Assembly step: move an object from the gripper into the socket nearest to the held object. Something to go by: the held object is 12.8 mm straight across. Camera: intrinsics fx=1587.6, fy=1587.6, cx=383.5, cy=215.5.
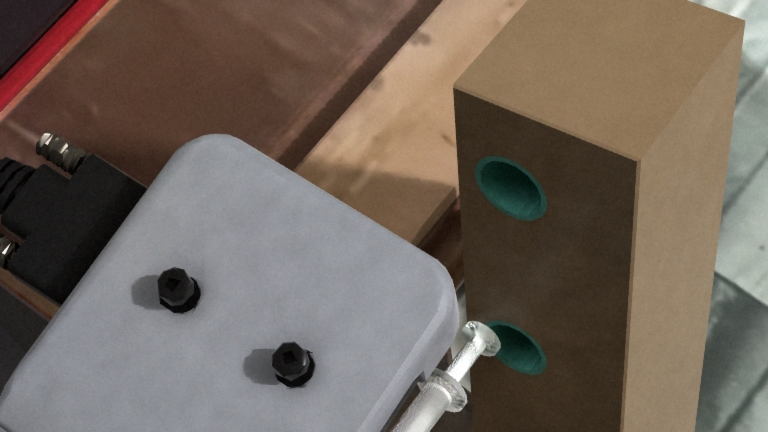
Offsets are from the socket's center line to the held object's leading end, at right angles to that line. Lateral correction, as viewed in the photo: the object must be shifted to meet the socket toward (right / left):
Right
